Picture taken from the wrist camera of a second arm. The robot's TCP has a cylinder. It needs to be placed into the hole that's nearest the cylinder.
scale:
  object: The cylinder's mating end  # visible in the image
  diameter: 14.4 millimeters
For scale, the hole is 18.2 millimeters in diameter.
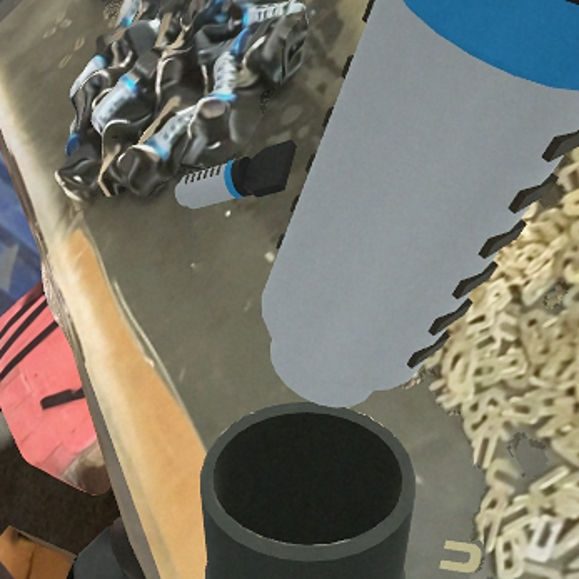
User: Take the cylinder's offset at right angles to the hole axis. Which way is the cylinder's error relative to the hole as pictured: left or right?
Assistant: Right
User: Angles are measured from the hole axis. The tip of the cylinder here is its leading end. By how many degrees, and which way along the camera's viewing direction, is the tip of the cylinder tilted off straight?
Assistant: 9° away from the camera
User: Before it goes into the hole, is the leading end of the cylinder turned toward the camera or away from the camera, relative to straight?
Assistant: away
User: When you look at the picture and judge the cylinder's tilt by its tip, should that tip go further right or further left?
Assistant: The tip should go further right.
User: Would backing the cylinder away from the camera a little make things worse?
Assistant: Yes
